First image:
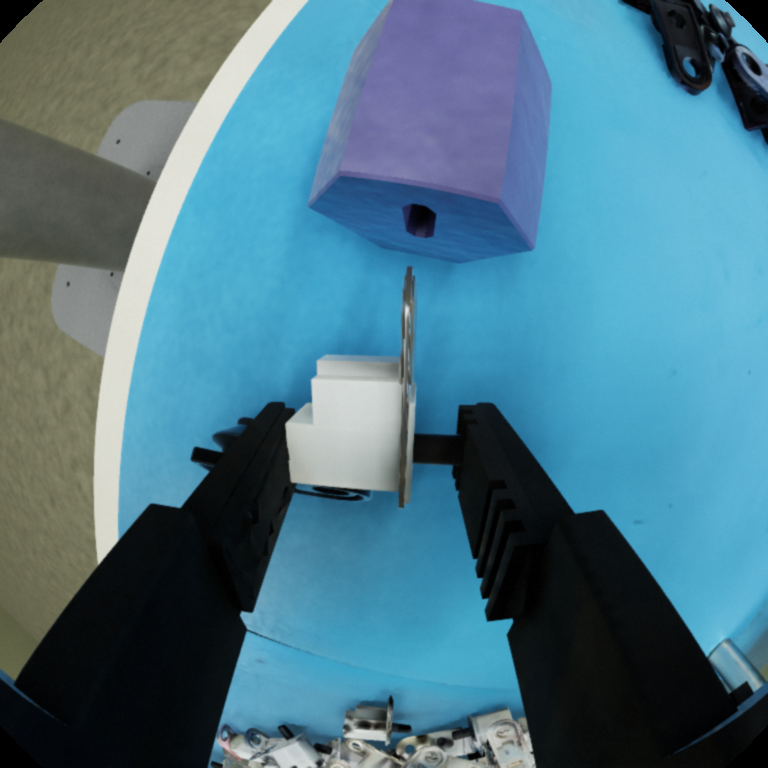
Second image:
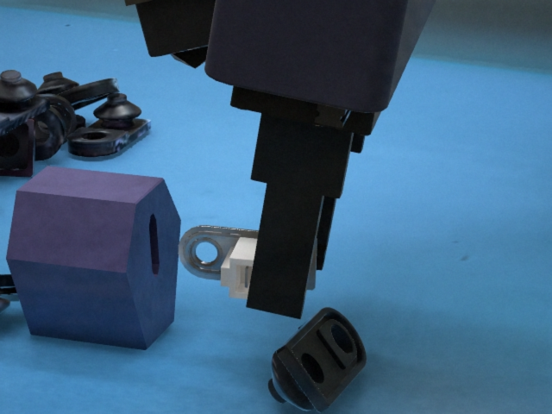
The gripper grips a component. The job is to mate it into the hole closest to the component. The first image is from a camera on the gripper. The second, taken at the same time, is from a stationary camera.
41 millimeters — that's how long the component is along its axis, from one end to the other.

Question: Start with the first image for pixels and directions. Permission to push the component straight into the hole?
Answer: No. Swing the component's tail end 11° left and 4° closer to the camera, pivoting on its leading end. Then slide it straight in.

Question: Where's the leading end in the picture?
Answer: x=410, y=266

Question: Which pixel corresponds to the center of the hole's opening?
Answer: x=419, y=223

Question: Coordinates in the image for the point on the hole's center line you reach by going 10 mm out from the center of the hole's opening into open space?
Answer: x=407, y=279

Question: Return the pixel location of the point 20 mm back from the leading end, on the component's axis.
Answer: x=407, y=382

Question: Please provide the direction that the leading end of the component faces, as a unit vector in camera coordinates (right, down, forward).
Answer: [0.01, -0.97, -0.24]

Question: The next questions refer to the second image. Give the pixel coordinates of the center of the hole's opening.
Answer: x=154, y=245

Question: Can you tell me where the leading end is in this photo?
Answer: x=178, y=249

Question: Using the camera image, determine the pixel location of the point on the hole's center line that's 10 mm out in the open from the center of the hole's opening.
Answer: x=185, y=249

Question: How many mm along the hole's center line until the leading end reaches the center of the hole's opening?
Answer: 7.8 mm

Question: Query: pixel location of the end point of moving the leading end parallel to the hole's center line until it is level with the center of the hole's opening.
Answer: x=154, y=246

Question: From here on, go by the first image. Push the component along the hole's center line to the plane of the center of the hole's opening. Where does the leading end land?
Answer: x=419, y=223

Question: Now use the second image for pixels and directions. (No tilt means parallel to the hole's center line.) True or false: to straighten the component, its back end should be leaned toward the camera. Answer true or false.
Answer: true

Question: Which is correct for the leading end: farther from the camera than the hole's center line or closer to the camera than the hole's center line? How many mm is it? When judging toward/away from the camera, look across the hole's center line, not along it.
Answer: 0.1 mm farther
